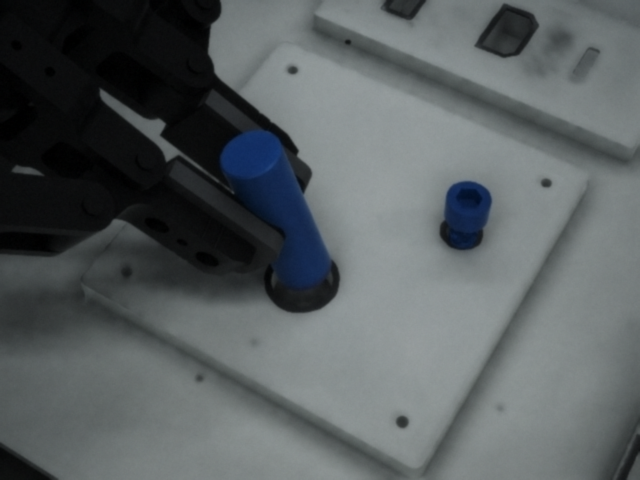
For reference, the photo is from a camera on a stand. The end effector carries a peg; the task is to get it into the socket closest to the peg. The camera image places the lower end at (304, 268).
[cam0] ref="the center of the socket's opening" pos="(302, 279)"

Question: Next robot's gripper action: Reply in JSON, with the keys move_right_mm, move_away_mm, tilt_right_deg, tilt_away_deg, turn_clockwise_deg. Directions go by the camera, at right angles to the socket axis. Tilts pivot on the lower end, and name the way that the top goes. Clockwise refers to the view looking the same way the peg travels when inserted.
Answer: {"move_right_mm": -0.9, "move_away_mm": -1.8, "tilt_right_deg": 14, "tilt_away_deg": -5, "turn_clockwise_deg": 0}
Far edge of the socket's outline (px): (300, 253)
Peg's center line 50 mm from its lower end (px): (250, 153)
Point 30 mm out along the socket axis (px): (298, 220)
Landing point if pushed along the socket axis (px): (305, 274)
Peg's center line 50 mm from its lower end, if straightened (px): (299, 160)
